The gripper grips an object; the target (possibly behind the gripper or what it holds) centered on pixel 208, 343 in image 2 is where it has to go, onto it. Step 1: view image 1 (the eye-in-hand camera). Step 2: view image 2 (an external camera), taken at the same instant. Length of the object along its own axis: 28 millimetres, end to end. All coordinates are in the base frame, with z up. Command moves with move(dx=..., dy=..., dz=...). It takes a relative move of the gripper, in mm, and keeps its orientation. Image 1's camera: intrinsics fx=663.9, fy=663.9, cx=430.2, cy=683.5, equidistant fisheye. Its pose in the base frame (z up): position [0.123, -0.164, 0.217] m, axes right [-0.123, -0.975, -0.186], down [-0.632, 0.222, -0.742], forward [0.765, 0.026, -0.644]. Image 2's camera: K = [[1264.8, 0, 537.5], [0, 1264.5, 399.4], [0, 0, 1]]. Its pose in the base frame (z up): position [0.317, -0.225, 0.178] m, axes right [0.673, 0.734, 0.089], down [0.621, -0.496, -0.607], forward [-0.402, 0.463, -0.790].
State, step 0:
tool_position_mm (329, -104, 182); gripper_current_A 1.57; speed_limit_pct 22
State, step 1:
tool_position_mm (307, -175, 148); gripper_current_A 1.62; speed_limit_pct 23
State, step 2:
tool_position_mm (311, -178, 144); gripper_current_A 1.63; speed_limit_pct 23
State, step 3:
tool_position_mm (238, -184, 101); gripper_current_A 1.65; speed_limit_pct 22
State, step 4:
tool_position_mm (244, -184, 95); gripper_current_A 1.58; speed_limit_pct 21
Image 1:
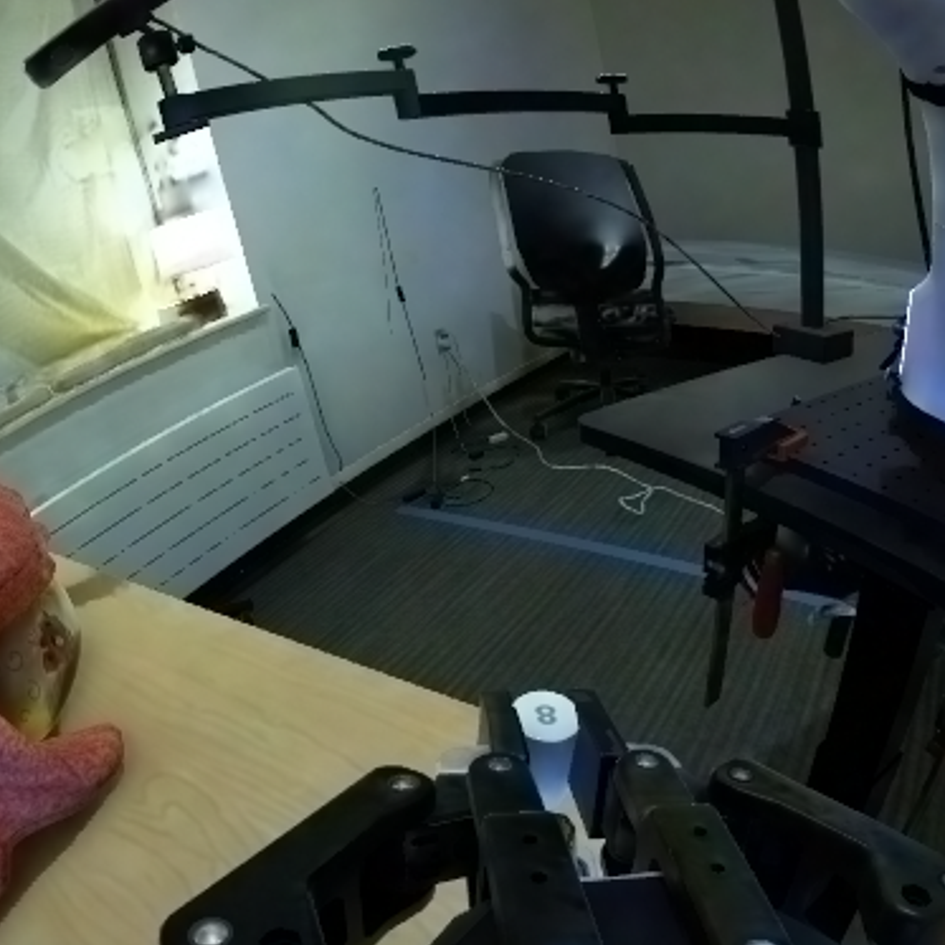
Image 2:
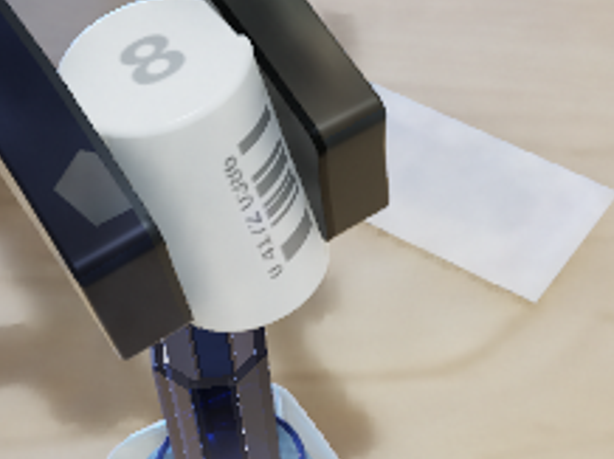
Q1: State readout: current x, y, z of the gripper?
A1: (244, -184, 95)
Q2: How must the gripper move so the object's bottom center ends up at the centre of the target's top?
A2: move(dx=-5, dy=-3, dz=-15)
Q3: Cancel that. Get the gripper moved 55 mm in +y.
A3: move(dx=0, dy=55, dz=0)
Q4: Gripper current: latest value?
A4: 1.58 A
